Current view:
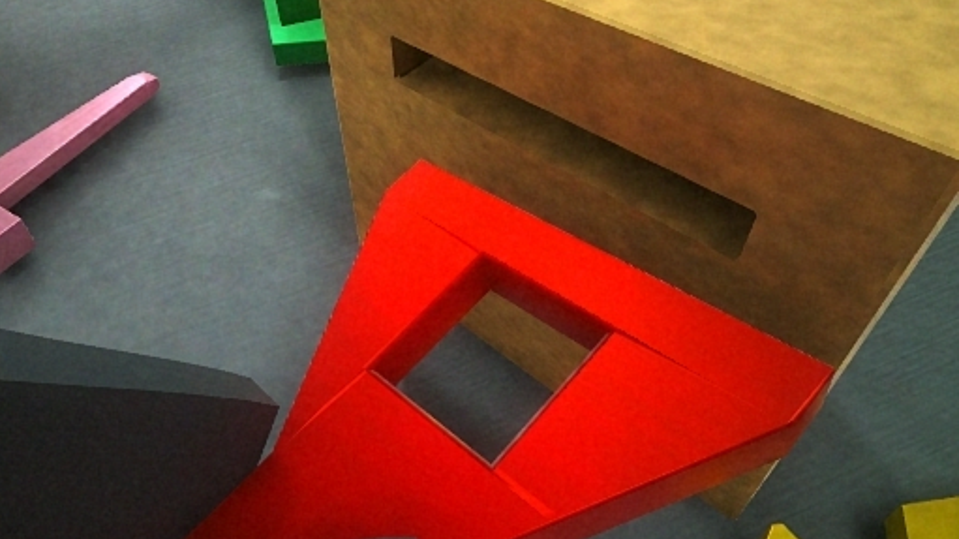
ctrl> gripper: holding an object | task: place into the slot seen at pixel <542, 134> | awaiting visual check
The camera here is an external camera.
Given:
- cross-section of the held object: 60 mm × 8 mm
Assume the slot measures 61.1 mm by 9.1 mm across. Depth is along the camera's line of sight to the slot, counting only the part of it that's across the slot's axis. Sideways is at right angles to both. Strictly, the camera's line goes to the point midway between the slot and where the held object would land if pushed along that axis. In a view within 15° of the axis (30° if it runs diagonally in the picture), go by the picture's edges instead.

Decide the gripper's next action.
Swing the object's back end 3° toward the top of the picture and 6° nearer to the camera, pivoting on its leading end. Twist it 6° clockwise, as seen from its back end. Shift the object 17.1 mm toward the top of the picture and 2.7 mm further from the camera. Then push it straight in.
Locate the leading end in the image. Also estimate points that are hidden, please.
[589, 260]
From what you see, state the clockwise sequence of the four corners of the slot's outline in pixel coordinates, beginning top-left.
[390, 34], [757, 212], [737, 262], [394, 80]
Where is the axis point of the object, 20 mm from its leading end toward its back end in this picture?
[490, 366]
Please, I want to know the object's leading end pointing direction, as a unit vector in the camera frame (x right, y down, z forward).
[0.71, -0.64, 0.31]
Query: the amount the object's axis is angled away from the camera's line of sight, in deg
61°
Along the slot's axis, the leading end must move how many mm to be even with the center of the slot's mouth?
10.9 mm
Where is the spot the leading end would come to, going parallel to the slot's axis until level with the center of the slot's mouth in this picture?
[636, 215]
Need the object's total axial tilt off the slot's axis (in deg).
7°
